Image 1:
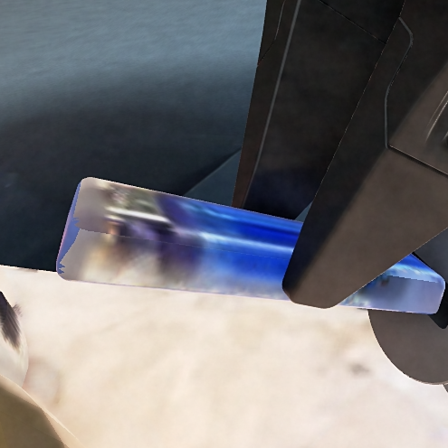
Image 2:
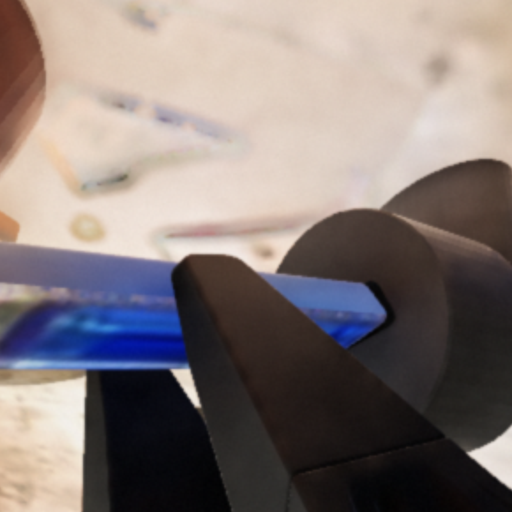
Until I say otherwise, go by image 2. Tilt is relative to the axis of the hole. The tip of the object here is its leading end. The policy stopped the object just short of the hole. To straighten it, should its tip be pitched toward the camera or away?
Its tip should be pitched toward the camera.

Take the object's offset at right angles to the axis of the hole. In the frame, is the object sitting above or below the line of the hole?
Below

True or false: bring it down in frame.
False

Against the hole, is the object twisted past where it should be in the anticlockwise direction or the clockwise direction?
anticlockwise

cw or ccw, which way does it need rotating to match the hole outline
cw

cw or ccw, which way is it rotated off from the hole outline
ccw

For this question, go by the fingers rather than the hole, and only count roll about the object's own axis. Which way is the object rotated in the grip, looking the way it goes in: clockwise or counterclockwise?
counterclockwise

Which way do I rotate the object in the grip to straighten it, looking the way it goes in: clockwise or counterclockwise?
clockwise

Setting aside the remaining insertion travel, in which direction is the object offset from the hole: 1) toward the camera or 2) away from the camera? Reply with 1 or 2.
1

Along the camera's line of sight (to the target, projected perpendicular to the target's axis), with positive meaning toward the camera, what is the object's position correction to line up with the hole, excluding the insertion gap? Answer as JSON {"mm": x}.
{"mm": -1.9}

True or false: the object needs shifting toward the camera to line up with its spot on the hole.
False

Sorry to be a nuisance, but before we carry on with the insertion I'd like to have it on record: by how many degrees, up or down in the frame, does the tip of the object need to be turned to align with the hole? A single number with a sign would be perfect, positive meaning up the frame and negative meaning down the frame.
-5°

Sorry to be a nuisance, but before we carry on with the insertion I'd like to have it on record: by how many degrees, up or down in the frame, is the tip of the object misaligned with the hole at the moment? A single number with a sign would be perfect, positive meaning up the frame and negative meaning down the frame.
+5°

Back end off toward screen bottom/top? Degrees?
Toward screen bottom, 5°
